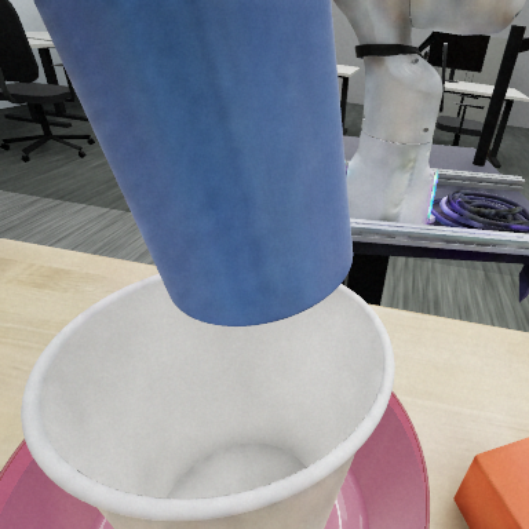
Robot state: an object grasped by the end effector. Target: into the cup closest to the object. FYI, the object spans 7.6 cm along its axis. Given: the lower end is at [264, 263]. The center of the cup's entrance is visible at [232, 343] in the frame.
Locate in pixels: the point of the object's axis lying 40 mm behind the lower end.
[216, 65]
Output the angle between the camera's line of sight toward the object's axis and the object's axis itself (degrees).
55°
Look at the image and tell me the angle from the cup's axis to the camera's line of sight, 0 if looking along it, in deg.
46°
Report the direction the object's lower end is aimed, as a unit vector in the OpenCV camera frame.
[0.05, 0.80, 0.60]
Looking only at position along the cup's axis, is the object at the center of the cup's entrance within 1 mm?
no
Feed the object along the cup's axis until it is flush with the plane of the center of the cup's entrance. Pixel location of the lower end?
[263, 336]
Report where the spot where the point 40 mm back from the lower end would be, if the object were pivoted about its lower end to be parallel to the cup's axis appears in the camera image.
[265, 64]
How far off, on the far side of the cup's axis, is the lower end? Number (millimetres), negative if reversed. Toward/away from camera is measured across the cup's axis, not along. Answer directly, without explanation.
1.7
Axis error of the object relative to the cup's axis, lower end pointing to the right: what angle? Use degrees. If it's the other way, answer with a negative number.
11
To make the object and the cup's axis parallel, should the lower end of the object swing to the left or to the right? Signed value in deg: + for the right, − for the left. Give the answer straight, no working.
-11
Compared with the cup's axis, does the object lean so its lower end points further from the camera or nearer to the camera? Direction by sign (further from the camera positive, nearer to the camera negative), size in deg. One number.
2
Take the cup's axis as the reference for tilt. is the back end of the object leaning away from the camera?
no
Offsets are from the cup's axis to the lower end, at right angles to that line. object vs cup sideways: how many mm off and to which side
7.6 mm, right
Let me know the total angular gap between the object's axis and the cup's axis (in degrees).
11°
